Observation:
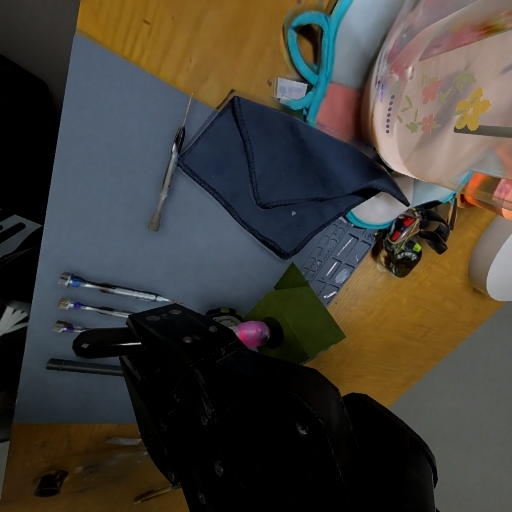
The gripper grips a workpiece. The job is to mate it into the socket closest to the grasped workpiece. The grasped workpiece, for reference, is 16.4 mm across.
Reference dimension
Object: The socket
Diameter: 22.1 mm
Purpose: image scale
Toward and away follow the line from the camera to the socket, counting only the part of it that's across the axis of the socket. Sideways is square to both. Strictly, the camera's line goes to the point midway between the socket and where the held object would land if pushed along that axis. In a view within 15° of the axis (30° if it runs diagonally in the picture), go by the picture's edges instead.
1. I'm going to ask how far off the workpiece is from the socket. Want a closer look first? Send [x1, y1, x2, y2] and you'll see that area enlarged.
[200, 280, 300, 380]
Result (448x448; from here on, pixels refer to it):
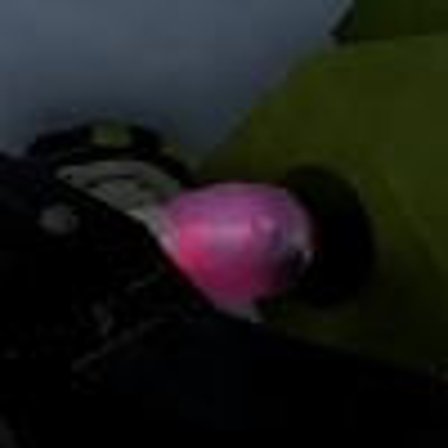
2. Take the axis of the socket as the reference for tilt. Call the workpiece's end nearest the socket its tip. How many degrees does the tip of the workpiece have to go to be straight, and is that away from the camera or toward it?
5.2°, away from the camera
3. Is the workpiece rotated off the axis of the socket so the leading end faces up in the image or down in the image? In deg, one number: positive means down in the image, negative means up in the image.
10.4
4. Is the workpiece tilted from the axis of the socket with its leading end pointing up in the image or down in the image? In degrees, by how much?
Down, 10.4 degrees
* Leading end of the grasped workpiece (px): (300, 237)
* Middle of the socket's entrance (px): (317, 236)
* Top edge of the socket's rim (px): (295, 165)
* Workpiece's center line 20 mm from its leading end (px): (193, 243)
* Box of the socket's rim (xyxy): [265, 164, 374, 311]
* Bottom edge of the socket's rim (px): (340, 310)
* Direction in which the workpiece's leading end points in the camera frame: [0.79, 0.15, 0.60]
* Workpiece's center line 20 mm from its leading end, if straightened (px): (206, 267)
